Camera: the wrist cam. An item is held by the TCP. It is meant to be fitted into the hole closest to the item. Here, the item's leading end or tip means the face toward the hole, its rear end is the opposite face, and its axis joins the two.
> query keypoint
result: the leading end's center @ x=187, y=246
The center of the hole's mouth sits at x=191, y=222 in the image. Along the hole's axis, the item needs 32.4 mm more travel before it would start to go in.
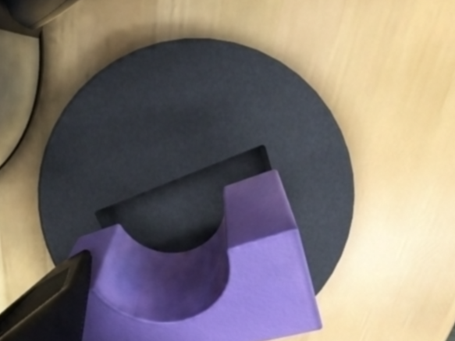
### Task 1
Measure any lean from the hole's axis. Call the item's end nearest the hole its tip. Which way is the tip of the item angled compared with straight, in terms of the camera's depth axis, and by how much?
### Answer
Toward the camera, 13.7°
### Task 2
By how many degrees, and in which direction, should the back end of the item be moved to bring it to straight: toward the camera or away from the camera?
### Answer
13.7°, toward the camera
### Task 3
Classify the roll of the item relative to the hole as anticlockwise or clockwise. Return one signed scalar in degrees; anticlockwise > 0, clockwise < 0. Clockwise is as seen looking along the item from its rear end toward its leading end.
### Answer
+0.1
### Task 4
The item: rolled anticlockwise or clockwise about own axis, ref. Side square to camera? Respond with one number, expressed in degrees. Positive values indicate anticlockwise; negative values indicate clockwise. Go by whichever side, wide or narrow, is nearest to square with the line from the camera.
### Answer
+26.5
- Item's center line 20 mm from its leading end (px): x=184, y=280
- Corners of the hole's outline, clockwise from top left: x=93, y=212, x=264, y=143, x=290, y=233, x=130, y=287
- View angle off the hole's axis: 15.9°
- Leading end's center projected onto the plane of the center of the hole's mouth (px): x=190, y=222
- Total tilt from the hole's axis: 13.7°
